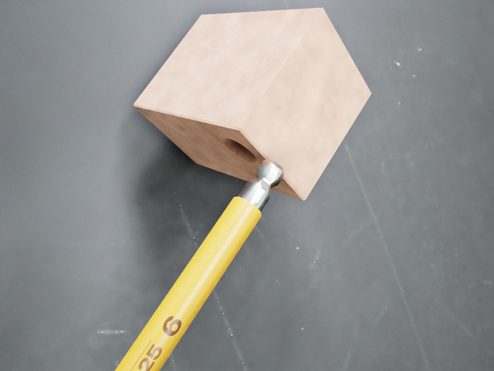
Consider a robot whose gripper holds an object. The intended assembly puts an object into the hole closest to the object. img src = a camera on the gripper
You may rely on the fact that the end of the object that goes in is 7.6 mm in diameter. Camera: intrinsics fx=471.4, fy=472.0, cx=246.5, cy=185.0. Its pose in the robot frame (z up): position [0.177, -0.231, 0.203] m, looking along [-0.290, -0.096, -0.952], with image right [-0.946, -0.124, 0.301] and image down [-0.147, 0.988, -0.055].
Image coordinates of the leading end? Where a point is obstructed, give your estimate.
(275, 165)

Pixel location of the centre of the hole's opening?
(240, 150)

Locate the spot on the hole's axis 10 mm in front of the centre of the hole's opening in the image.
(218, 183)

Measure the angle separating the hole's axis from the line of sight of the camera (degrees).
74

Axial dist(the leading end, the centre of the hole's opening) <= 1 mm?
Yes

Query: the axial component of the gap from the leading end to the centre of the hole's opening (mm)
0.7

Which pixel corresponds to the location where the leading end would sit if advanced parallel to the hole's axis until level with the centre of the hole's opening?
(277, 163)

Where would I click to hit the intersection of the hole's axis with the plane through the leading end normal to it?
(238, 153)

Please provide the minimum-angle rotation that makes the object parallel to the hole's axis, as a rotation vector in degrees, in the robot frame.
[-2, 1, 2]

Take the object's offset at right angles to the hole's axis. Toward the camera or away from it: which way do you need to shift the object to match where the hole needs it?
Away

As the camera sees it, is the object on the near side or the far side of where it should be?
the near side

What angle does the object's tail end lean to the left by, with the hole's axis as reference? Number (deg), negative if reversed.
+1

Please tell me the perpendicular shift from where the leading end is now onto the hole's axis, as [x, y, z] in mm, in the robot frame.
[6.2, -3.2, -10.6]

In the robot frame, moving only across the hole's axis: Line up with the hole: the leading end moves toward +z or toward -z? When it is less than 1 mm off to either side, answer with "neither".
-z

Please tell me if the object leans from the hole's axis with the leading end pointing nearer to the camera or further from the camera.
Further

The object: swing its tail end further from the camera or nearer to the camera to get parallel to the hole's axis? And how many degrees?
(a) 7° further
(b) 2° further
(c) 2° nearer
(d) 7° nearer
b
